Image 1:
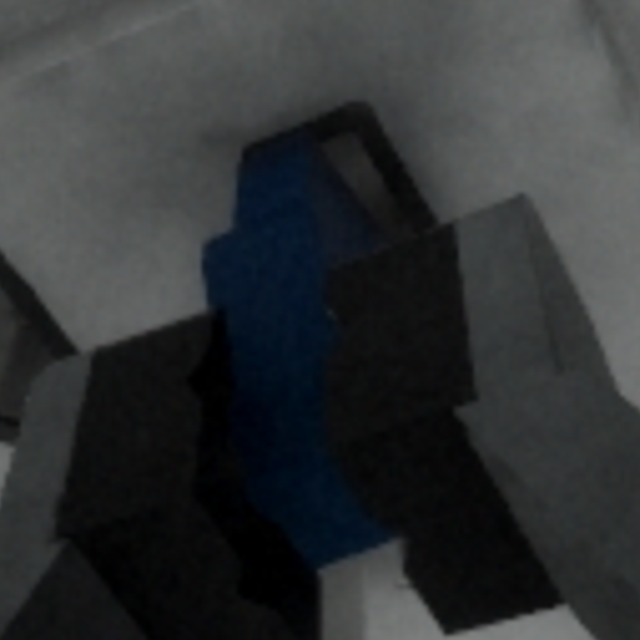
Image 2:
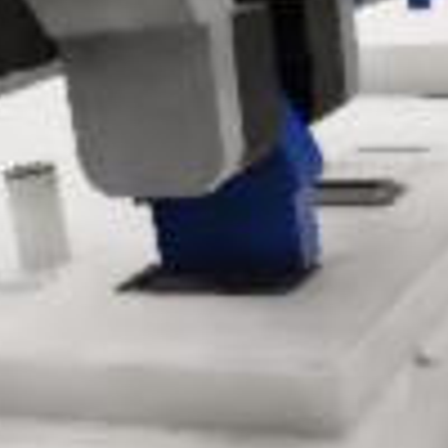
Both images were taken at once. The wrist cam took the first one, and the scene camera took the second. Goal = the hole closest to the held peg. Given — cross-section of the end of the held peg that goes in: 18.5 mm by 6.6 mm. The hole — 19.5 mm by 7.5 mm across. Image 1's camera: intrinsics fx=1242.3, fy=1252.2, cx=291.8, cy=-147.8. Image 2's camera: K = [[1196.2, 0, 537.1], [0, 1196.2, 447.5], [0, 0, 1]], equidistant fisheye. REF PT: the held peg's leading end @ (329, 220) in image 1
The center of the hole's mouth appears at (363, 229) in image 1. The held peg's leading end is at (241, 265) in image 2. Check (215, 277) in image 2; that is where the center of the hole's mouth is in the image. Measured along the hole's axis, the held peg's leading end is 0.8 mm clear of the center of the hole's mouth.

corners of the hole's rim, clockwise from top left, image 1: (272, 160), (354, 129), (450, 295), (372, 322)
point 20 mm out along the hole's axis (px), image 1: (366, 427)
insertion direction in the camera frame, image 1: [0.04, -0.42, 0.91]
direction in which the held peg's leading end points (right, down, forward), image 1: [0.02, -0.44, 0.90]
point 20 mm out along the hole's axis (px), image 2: (193, 114)
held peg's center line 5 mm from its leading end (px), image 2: (235, 226)
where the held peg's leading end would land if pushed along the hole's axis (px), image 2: (242, 272)
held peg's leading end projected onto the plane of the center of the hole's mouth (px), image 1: (330, 213)

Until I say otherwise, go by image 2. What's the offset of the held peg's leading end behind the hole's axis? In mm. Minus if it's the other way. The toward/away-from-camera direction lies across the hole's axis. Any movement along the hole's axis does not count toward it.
0

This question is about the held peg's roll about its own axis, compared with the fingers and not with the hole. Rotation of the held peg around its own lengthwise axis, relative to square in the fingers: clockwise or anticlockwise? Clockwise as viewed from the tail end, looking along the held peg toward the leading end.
anticlockwise

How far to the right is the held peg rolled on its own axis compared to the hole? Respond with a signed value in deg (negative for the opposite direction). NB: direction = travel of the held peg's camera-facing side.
4
